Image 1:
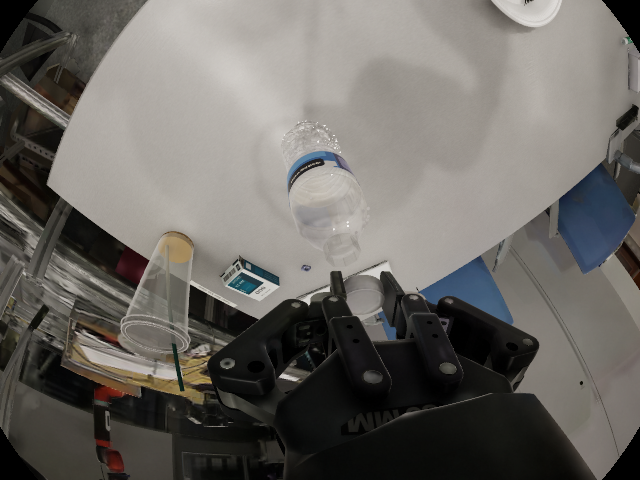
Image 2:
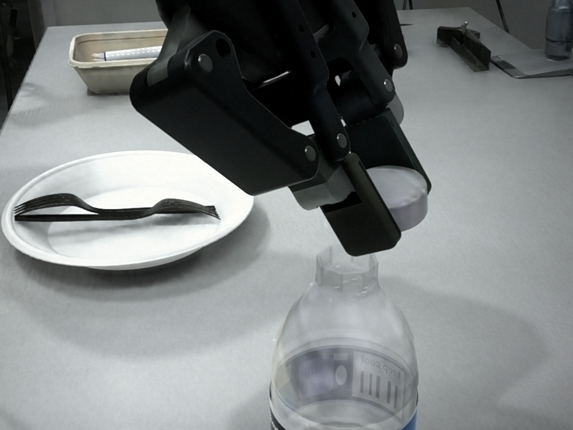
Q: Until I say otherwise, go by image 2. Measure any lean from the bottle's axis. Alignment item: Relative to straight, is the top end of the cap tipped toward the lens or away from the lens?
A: The top end is tipped 8° toward the lens.
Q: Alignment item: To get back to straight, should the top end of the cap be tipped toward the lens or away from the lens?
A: The top end should be tipped 8° away from the lens.
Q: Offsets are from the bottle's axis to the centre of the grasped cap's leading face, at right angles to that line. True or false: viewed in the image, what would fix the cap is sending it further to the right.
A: False
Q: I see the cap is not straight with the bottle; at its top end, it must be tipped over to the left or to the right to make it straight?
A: It must be tipped to the right.
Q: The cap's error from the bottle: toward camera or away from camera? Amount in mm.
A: Away from camera, 3.0 mm.
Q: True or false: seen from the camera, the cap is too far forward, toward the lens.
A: False
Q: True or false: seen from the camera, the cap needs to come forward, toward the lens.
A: True
